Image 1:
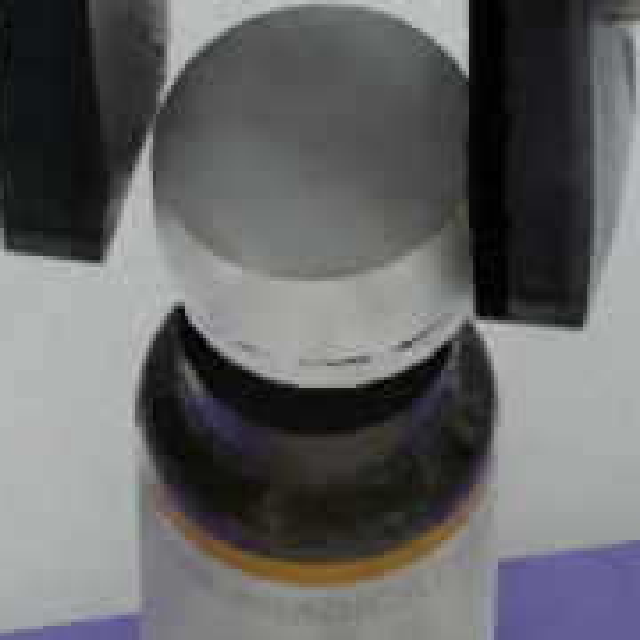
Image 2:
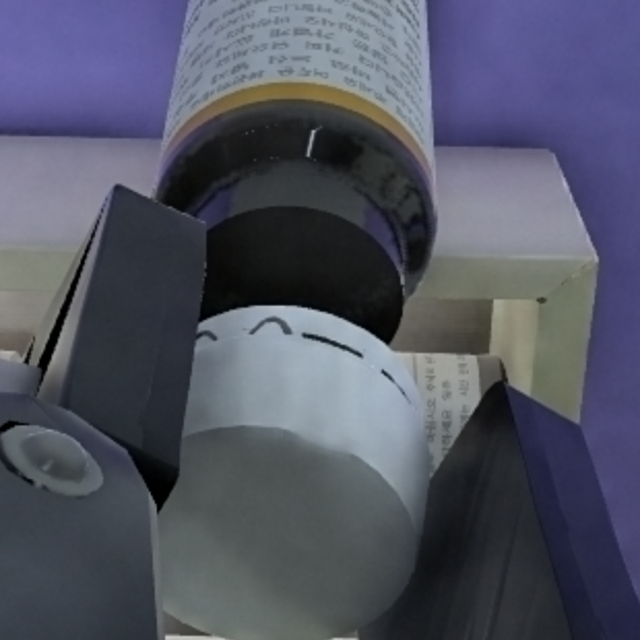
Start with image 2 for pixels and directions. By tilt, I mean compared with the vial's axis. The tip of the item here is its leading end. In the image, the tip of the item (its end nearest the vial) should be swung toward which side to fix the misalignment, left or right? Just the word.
left
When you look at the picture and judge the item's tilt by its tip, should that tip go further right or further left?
The tip should go further left.
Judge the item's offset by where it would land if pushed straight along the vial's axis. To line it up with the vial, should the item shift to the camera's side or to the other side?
the camera's side
